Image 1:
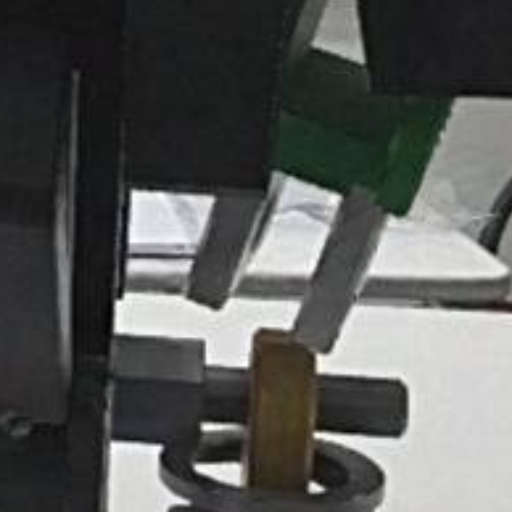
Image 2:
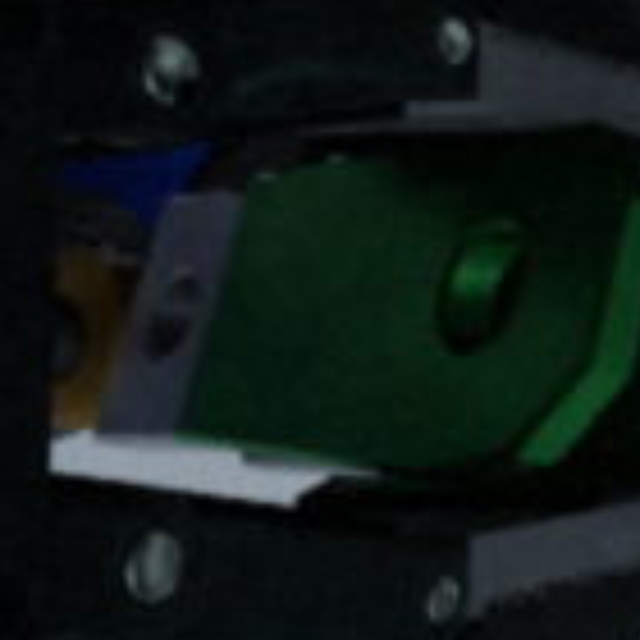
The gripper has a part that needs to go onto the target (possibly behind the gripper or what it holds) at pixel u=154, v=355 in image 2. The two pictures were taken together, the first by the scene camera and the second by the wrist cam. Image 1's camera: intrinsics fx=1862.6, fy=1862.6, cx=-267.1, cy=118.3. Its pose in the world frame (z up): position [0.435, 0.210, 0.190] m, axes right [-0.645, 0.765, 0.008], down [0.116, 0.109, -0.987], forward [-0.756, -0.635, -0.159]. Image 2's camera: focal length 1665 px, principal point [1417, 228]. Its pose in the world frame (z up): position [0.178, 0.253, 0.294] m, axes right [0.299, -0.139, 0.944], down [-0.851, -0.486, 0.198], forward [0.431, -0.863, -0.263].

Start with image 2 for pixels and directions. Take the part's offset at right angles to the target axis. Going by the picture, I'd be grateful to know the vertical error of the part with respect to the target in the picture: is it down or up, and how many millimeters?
Up, 3.8 mm
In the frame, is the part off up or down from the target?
up
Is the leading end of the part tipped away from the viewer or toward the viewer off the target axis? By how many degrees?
away, 18°
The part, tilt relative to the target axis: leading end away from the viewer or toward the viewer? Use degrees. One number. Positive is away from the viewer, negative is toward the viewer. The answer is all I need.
+18
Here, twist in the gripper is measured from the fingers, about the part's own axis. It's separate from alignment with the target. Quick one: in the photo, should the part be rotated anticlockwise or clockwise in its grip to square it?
It should be rotated anticlockwise in its grip.
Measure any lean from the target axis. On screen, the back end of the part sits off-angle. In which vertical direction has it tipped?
Up
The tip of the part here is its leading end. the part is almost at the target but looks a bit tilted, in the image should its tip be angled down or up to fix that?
its tip should be angled up.
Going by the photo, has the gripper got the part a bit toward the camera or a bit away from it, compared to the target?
A bit away from the camera, 0.8 mm.
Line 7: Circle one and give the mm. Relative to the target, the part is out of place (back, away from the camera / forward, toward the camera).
Back, away from the camera, 0.8 mm
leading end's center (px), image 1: [274, 289]
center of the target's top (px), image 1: [284, 336]
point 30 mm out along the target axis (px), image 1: [297, 113]
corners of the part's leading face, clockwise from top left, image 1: [226, 226], [364, 280], [328, 361], [178, 299]
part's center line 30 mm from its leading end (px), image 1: [351, 86]
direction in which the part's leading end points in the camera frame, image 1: [-0.19, 0.88, 0.43]
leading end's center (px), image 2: [227, 338]
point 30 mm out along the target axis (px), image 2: [373, 419]
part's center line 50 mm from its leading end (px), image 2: [512, 325]
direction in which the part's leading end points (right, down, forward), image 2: [-0.87, 0.06, 0.49]
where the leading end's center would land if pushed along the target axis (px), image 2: [178, 324]
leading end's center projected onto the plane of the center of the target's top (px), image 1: [271, 342]
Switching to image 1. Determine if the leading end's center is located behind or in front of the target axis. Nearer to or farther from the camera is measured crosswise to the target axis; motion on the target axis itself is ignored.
in front
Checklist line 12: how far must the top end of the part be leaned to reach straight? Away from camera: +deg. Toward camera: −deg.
13°
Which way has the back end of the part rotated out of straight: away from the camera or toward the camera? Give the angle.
Toward the camera, 13°
